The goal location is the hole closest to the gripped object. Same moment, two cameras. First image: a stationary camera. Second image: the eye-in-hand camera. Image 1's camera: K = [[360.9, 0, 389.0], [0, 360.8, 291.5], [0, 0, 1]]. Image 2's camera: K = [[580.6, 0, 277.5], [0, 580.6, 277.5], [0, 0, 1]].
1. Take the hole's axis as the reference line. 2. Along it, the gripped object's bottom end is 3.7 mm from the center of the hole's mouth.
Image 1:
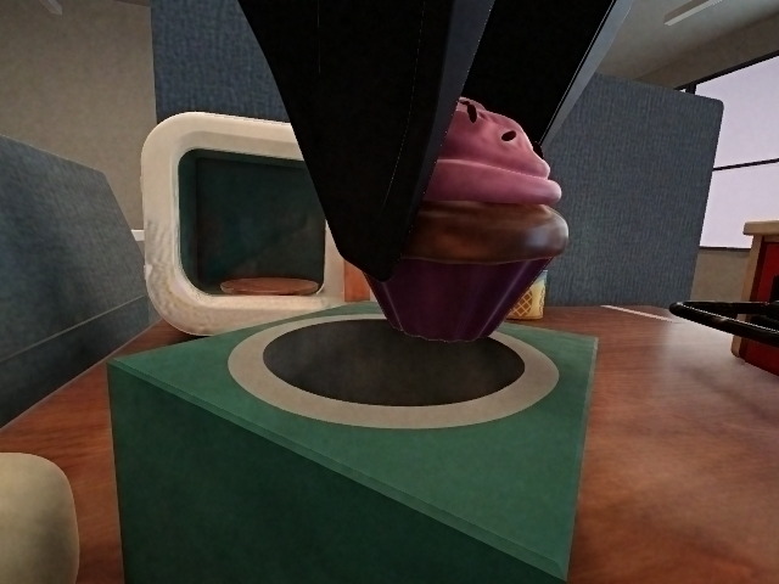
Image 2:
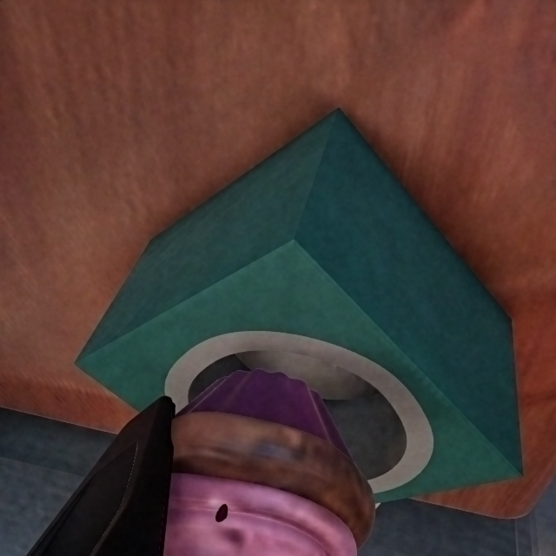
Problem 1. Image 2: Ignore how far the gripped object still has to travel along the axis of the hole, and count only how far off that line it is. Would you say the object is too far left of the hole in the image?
Yes
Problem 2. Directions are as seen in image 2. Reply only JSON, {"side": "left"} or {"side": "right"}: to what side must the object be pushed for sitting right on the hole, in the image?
{"side": "right"}
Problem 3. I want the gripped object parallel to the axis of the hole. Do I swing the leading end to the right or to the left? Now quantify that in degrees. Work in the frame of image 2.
right, 4.5 degrees
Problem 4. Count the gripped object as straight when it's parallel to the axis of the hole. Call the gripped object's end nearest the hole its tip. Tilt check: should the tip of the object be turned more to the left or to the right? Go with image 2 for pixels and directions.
right
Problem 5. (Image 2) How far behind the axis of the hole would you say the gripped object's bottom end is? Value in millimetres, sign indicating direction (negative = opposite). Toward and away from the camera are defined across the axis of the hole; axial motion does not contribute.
-13
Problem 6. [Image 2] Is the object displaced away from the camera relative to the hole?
No
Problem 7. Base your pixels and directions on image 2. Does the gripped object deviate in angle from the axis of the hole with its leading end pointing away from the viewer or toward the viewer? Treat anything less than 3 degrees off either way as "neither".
neither
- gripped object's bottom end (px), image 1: (440, 324)
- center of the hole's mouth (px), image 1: (393, 348)
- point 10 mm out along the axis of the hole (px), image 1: (395, 305)
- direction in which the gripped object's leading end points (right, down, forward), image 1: [-0.05, 0.97, 0.24]
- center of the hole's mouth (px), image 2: (294, 425)
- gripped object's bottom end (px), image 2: (268, 400)
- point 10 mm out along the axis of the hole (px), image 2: (285, 459)
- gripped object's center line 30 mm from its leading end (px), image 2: (244, 525)
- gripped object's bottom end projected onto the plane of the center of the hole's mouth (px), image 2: (272, 388)
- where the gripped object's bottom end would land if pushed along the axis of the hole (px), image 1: (439, 338)
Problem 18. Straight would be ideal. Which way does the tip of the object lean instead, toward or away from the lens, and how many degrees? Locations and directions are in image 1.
Away from the lens, 4.5°
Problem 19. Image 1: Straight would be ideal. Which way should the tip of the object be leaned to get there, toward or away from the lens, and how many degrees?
Toward the lens, 4.5°
